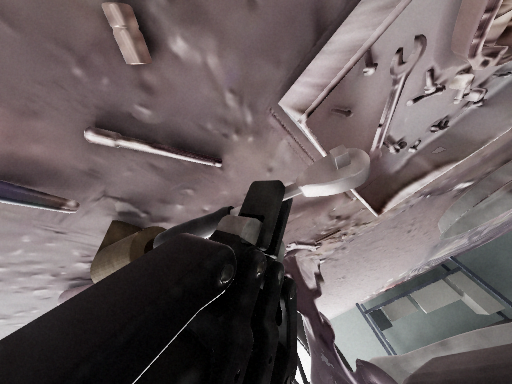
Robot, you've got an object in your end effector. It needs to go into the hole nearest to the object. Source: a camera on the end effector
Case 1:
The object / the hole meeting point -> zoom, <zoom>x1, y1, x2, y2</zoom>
<zoom>80, 180, 250, 350</zoom>
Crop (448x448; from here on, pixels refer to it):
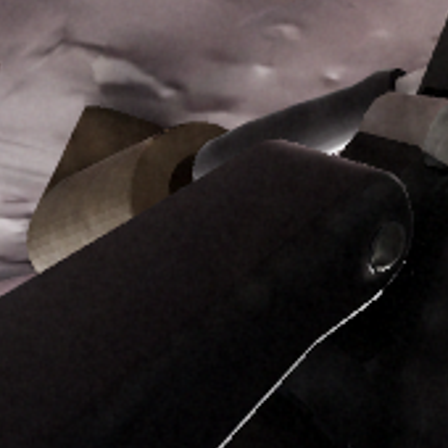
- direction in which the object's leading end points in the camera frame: [-0.86, 0.38, 0.34]
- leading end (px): (207, 172)
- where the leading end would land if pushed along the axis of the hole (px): (176, 185)

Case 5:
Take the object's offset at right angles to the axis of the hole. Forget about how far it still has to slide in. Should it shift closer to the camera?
No
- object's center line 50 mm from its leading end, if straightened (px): (329, 123)
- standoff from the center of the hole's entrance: 15.4 mm
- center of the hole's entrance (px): (203, 184)
